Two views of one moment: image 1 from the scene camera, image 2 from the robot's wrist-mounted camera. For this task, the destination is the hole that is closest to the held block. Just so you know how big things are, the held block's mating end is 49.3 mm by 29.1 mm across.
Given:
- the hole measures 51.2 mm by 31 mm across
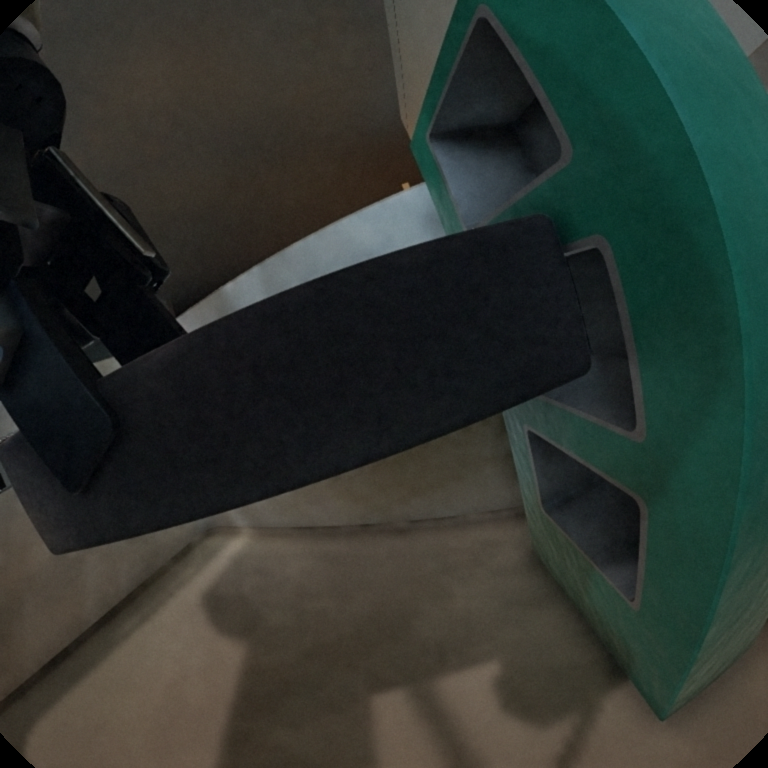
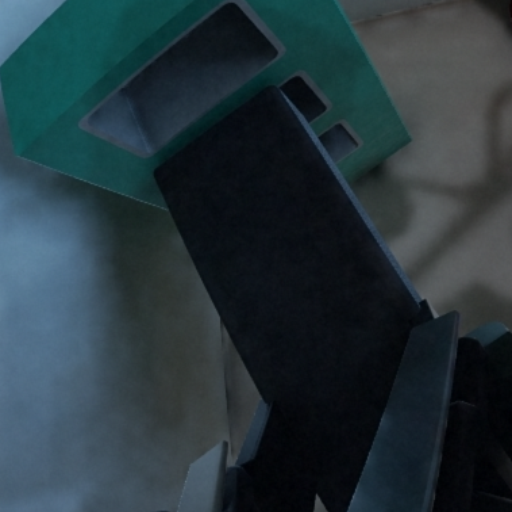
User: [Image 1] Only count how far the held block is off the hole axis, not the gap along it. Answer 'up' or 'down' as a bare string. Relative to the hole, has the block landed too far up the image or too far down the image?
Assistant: up

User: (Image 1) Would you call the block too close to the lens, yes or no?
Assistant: No

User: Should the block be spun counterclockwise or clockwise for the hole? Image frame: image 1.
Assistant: Counterclockwise

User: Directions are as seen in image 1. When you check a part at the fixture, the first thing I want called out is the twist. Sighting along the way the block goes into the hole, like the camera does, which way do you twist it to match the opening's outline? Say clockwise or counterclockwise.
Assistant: counterclockwise

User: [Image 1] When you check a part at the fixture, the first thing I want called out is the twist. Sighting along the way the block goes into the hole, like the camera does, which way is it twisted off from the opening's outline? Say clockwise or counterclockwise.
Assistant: clockwise
